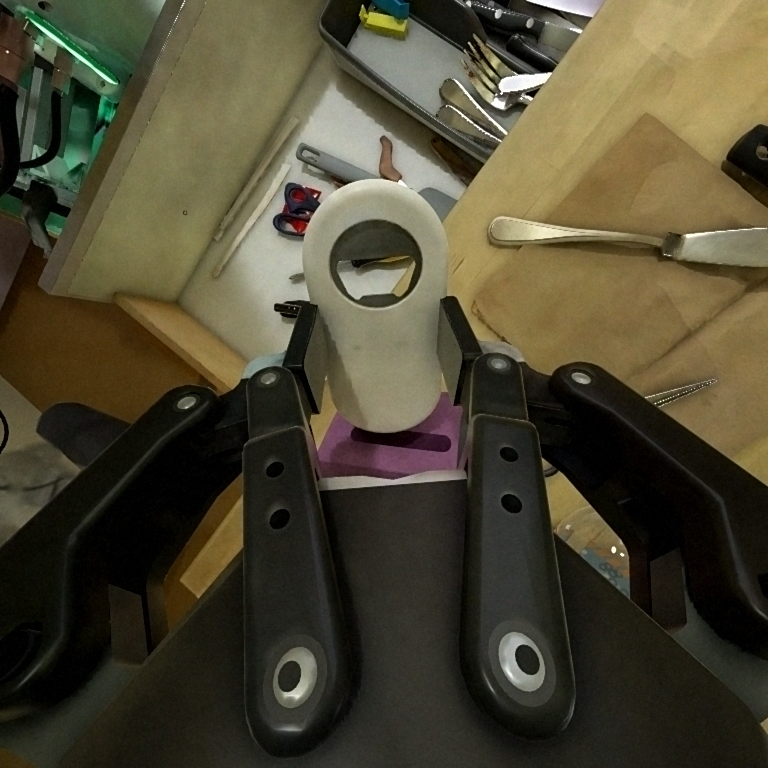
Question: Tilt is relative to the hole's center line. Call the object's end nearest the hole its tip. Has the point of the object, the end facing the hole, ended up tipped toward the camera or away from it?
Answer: Toward the camera
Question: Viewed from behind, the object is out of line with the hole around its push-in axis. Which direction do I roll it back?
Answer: Clockwise
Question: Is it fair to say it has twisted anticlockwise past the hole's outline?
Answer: Yes
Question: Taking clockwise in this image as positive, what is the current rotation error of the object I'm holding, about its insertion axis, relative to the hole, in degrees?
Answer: -14°
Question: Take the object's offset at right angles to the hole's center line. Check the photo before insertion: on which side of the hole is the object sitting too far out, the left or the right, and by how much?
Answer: The left, 5.0 mm
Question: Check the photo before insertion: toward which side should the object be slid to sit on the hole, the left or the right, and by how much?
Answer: The right, 5.0 mm
